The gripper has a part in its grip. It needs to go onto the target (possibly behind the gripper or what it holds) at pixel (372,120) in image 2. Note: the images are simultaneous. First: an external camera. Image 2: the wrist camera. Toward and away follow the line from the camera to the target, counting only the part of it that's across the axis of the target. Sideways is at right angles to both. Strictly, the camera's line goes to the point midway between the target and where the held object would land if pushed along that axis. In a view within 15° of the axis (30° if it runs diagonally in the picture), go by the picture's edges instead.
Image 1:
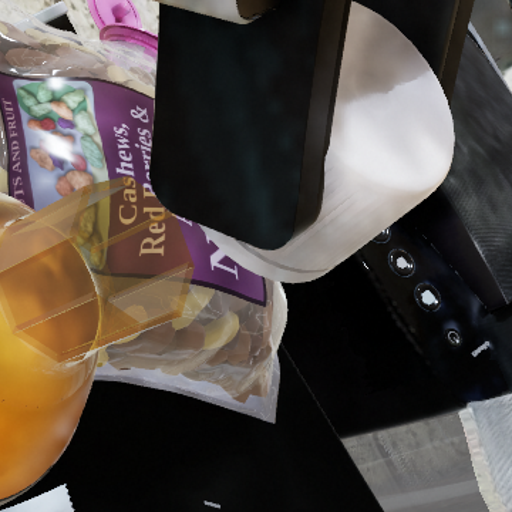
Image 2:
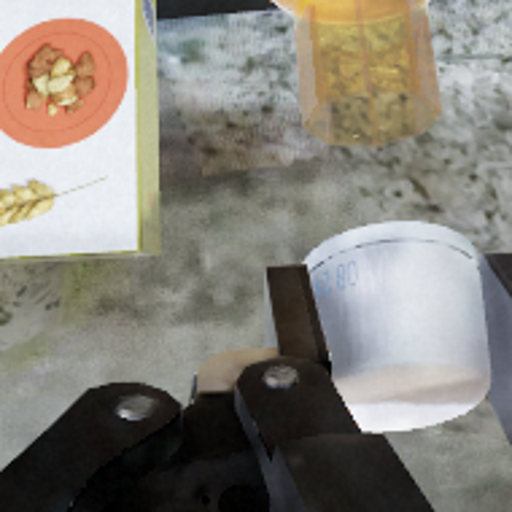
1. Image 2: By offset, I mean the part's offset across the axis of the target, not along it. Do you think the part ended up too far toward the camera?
Yes
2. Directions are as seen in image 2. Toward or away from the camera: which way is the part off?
Toward the camera
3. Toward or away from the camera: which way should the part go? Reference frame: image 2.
Away from the camera
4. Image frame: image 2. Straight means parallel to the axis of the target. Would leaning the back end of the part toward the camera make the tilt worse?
Yes
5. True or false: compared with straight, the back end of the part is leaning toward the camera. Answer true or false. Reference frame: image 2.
true
